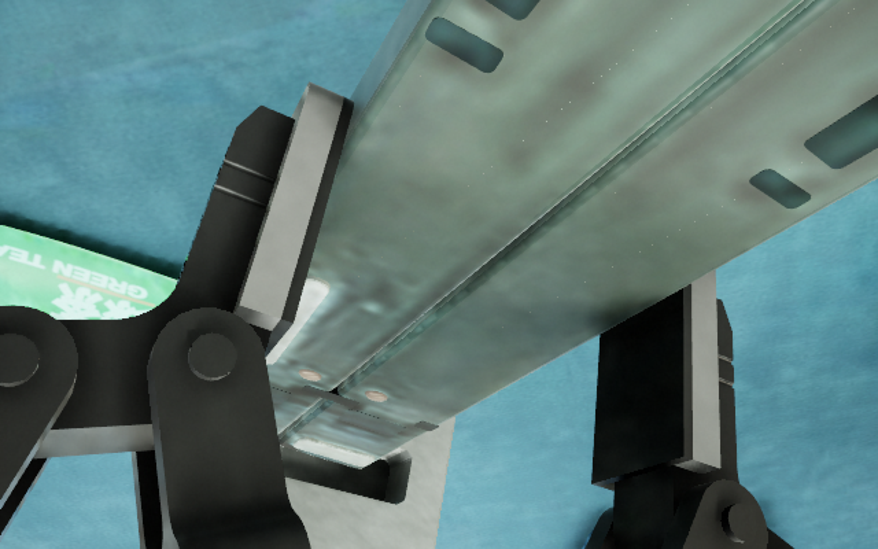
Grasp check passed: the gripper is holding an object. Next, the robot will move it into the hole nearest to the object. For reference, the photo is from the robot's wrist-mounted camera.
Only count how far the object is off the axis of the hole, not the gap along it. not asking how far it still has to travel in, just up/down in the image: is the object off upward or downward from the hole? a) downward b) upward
b

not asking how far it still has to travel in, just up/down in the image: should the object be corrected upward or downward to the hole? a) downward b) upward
a

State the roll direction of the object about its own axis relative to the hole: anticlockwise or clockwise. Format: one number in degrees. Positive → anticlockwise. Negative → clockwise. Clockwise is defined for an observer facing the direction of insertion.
-1

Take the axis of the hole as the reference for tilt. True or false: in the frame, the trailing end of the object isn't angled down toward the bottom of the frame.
True

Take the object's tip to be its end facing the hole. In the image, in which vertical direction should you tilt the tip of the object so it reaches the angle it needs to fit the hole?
Up

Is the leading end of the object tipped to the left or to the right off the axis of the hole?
left

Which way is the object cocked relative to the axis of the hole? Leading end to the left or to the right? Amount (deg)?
left, 3 degrees

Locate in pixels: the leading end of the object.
(277, 421)

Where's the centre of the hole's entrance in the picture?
(322, 456)

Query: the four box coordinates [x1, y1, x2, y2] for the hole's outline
[221, 403, 413, 506]

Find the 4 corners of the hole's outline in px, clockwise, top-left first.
(237, 403), (413, 451), (403, 506), (221, 461)

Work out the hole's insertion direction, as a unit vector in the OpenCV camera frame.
[-0.40, 0.36, 0.84]

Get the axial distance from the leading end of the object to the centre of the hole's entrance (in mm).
7.3 mm

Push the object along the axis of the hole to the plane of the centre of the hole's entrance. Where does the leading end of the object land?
(272, 426)

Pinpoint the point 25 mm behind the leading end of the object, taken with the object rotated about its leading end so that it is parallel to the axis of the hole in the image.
(298, 403)

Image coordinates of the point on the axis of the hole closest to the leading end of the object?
(329, 452)
